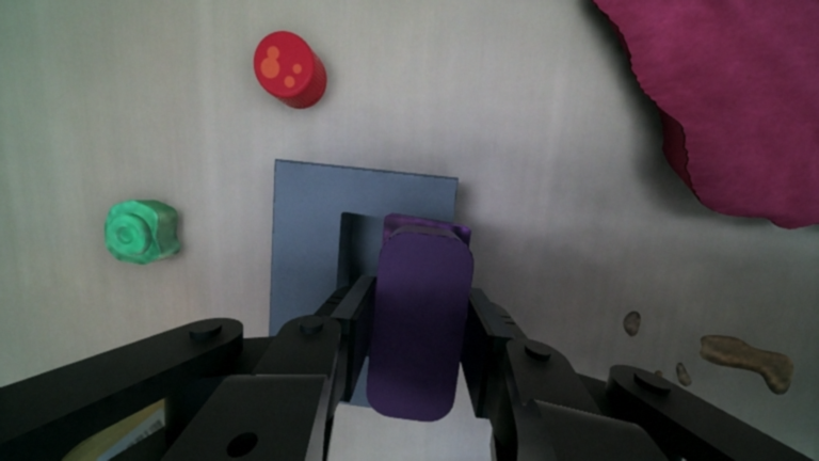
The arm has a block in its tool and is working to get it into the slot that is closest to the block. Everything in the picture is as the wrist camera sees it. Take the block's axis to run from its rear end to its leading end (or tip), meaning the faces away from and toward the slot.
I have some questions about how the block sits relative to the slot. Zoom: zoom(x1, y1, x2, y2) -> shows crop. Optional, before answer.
zoom(270, 120, 560, 410)
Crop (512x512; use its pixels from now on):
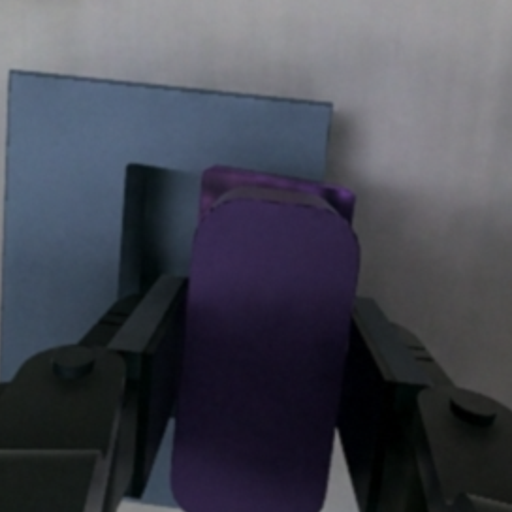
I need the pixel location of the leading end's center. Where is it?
(261, 302)
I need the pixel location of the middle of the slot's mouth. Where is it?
(180, 299)
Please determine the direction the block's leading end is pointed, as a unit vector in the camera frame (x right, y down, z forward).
[0.04, -0.12, 0.99]
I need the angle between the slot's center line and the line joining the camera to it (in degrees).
23 degrees
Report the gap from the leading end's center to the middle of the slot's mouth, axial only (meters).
0.0014 m
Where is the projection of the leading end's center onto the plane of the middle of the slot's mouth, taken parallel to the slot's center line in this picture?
(262, 300)
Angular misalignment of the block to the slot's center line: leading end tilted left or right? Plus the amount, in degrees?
left, 1 degree
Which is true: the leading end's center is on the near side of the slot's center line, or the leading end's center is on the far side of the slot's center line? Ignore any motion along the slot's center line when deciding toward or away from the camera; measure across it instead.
near side
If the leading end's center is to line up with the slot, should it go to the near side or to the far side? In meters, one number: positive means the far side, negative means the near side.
0.0060
